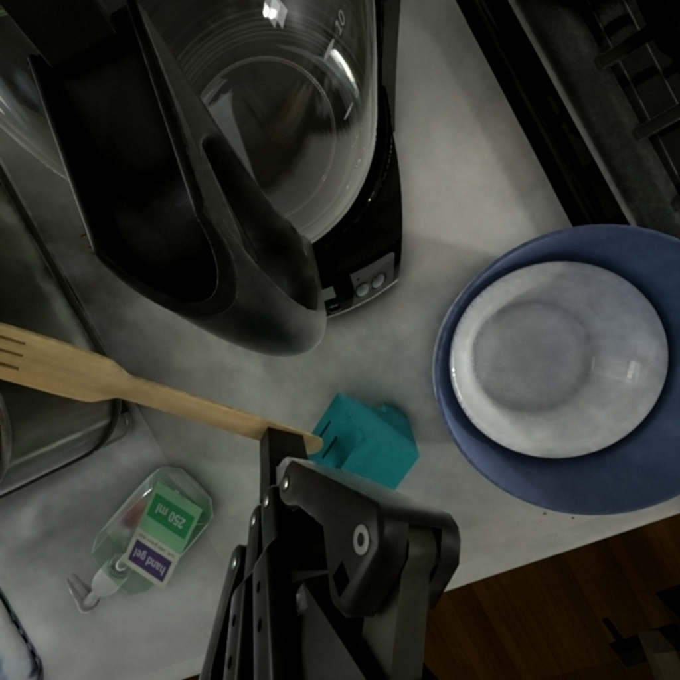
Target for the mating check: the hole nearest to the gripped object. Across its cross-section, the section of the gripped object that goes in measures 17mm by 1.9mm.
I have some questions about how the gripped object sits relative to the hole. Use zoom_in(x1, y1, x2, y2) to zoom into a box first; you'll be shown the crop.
zoom_in(240, 370, 380, 510)
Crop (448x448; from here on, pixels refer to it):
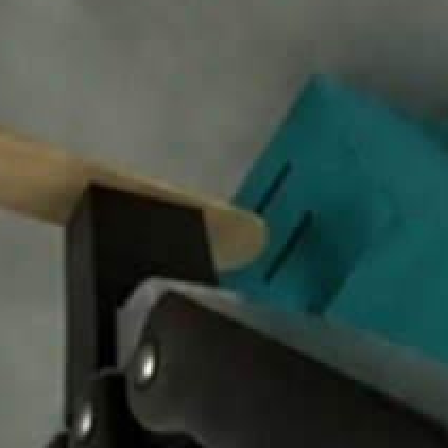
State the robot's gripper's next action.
Turn the gripped object 15° counterclockwise, as seen from its tail end. Move the gripped object 2.1 mm toward the top of the picture. Then push it straight in.
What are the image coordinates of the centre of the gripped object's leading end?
(259, 251)
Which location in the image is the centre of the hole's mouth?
(287, 248)
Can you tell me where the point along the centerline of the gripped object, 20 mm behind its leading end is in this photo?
(171, 224)
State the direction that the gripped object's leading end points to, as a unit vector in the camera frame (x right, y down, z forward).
[0.78, 0.43, 0.45]
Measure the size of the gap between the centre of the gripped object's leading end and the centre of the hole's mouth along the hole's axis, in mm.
6.0
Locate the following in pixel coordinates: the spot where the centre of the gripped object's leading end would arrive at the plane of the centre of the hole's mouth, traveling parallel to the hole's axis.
(283, 258)
